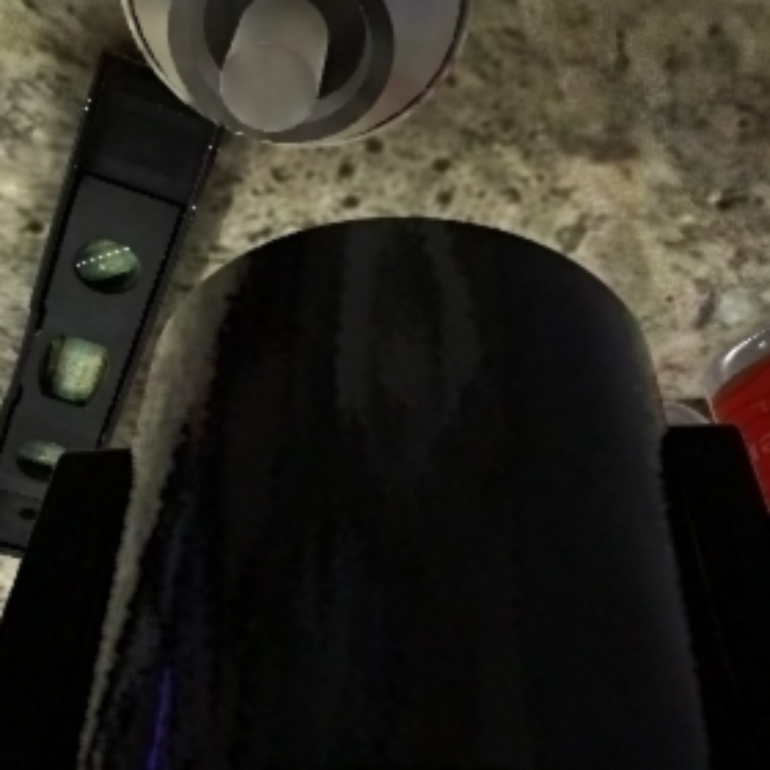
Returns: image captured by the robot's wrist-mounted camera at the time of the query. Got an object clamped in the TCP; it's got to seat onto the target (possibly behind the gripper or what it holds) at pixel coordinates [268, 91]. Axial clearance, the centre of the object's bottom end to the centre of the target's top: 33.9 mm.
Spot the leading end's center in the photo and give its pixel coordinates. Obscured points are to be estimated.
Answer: (402, 407)

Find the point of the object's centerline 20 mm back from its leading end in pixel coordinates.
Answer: (402, 580)

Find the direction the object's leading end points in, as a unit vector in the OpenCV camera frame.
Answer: [0.00, -0.65, 0.76]

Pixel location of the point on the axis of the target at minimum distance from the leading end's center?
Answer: (224, 255)

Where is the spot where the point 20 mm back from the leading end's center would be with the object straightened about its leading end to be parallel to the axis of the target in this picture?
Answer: (399, 566)

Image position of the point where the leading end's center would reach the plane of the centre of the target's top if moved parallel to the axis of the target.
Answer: (406, 225)

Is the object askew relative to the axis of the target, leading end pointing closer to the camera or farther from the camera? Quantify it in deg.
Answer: 5.7 degrees closer

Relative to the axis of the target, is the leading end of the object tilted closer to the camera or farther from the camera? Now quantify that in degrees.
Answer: 5.7 degrees closer

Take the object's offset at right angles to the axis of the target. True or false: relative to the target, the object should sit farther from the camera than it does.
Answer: False

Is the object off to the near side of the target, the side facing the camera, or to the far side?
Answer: far

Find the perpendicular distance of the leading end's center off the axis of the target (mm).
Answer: 25.6
